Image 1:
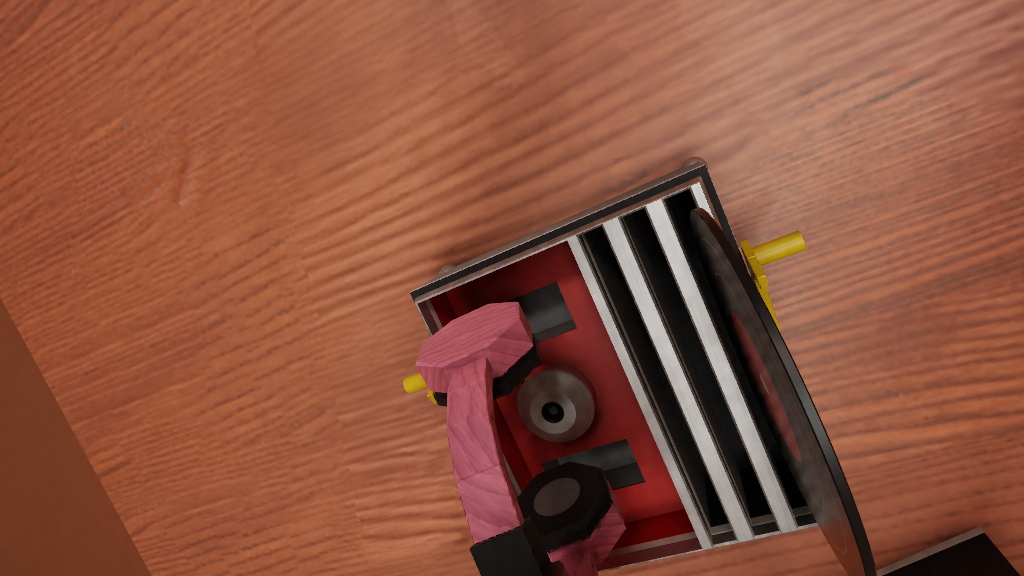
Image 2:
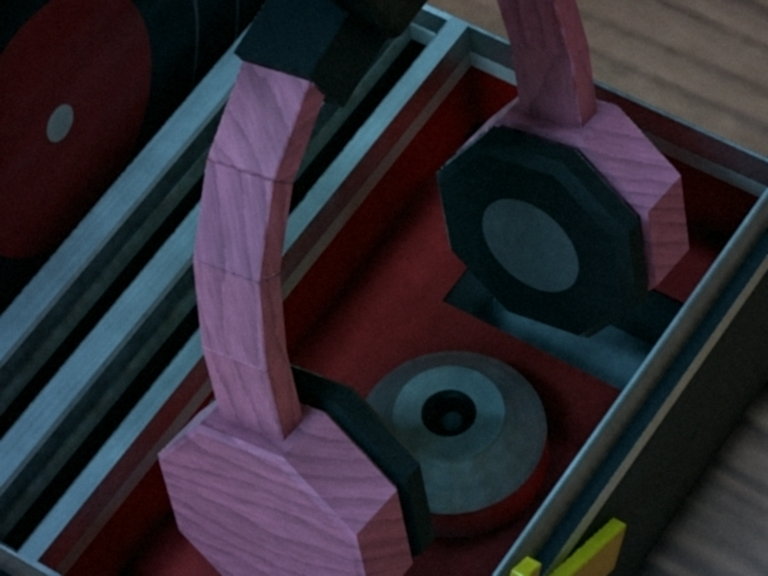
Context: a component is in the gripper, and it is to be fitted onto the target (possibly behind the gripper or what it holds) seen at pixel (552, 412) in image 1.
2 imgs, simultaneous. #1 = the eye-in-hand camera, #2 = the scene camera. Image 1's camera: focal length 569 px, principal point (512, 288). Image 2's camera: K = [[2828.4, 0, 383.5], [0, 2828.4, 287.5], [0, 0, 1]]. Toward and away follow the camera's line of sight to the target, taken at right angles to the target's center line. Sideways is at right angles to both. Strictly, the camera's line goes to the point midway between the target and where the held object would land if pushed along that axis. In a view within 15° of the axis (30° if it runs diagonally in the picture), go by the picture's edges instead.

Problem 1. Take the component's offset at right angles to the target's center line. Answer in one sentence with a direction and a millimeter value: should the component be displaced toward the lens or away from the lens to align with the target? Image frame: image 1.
It should be displaced 0.8 mm away from the lens.
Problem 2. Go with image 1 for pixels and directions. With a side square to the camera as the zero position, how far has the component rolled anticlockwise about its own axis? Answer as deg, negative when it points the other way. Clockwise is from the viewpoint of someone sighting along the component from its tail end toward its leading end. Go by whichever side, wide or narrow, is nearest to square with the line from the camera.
22
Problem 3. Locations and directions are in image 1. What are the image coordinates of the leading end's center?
(523, 411)
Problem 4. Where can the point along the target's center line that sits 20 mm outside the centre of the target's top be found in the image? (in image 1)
(544, 432)
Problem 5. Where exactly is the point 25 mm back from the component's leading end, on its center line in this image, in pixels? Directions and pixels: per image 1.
(525, 442)
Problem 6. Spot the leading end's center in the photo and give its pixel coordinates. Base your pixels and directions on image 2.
(452, 432)
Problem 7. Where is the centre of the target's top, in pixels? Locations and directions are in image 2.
(448, 413)
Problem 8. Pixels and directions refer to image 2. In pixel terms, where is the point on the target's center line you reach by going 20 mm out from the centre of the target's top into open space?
(442, 357)
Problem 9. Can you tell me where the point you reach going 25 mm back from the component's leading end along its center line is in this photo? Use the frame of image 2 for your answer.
(433, 334)
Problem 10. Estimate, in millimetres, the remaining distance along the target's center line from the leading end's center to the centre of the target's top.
12.5 mm
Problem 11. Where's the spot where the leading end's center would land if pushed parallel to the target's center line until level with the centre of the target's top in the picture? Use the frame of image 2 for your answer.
(456, 466)
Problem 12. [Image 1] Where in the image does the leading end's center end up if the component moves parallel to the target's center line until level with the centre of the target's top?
(529, 399)
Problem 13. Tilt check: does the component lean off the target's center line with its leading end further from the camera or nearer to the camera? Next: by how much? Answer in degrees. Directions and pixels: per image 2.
Nearer, 15°
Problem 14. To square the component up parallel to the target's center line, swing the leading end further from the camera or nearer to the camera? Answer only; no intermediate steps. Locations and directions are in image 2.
Further
